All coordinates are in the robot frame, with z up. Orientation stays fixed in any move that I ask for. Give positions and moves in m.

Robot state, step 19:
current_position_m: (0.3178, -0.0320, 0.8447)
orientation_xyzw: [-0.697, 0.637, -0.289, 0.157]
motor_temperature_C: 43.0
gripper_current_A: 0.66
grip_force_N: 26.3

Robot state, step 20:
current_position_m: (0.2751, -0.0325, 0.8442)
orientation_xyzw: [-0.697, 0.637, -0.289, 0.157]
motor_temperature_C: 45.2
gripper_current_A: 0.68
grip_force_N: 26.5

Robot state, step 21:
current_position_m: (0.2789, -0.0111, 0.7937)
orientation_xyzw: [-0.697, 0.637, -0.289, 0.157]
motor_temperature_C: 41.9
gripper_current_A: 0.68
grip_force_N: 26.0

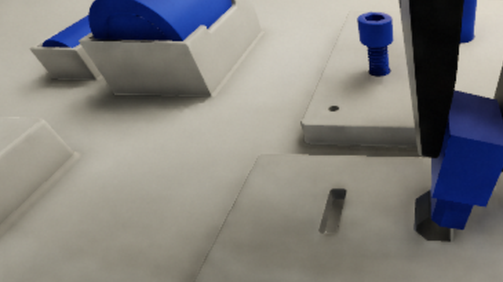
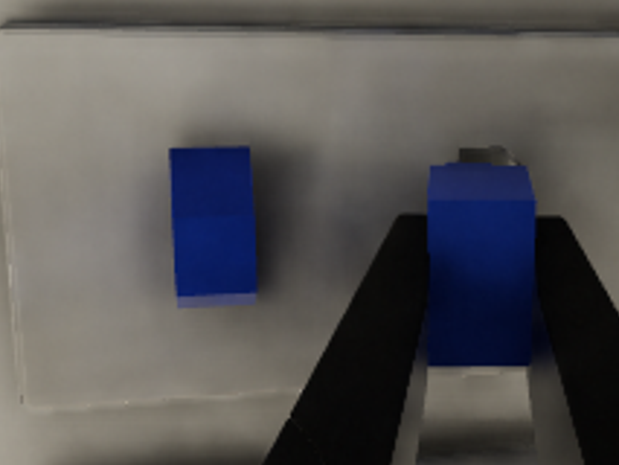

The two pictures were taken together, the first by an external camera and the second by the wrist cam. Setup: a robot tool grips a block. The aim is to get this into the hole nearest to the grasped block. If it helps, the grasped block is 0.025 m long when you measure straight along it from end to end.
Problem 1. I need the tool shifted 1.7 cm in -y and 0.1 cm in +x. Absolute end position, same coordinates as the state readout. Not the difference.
(0.2799, -0.0281, 0.7937)
